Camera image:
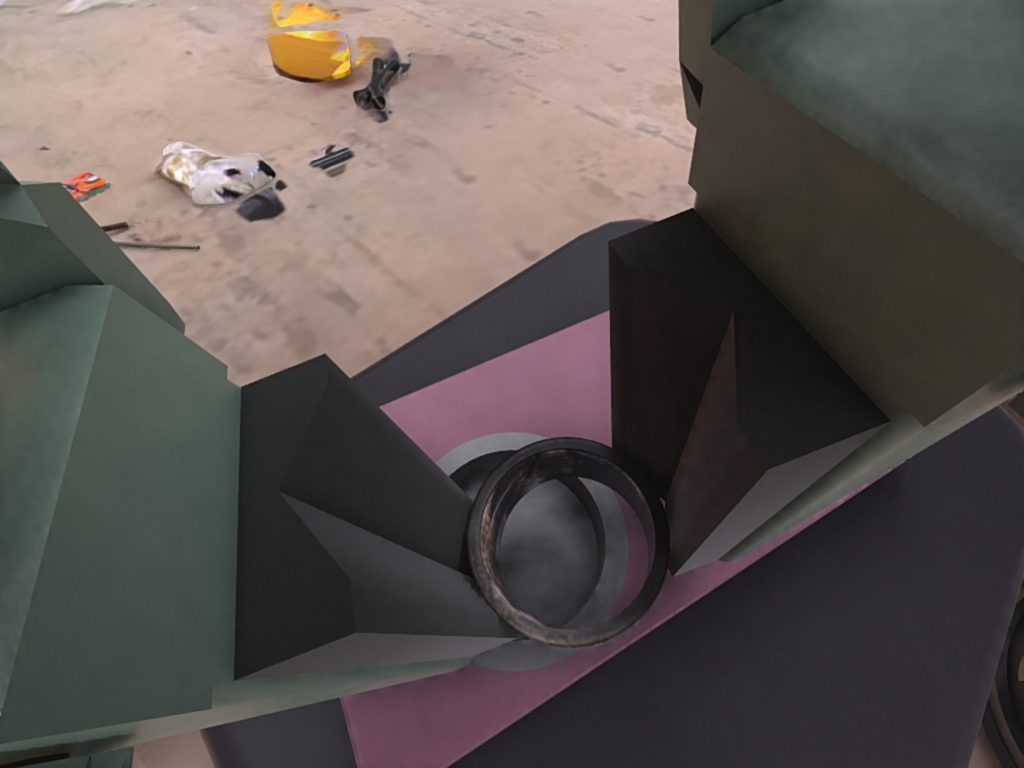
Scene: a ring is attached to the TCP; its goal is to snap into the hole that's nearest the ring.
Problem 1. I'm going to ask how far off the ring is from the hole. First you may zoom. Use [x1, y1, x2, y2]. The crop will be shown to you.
[240, 198, 810, 768]
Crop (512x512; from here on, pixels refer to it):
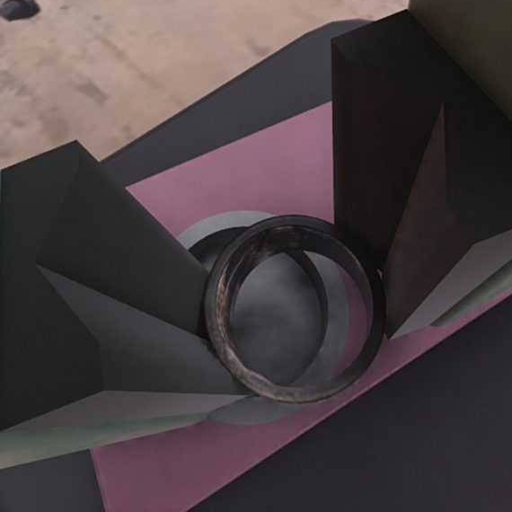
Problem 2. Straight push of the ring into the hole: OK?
No. Tilt the ring's rear end 11 deg right and 3 deg up in the image, pivoting on its leading end. Shift the ring 10 mm left and 3 mm up in the image. Then push it straight in.
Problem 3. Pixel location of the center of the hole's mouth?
(245, 302)
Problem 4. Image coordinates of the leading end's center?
(298, 314)
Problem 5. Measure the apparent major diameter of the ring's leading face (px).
165 px
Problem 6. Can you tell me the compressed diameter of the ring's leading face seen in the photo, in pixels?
154 px
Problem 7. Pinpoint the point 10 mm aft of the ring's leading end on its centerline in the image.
(293, 303)
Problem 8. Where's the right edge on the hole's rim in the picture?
(327, 302)
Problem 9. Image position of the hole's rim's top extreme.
(244, 226)
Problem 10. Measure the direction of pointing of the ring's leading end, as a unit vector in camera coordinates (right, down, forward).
[0.20, 0.50, 0.85]
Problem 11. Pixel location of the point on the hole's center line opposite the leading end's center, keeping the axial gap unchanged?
(245, 297)
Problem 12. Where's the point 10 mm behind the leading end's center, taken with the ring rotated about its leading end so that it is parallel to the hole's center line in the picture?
(304, 300)
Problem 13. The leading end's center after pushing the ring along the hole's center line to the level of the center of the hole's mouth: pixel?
(296, 318)
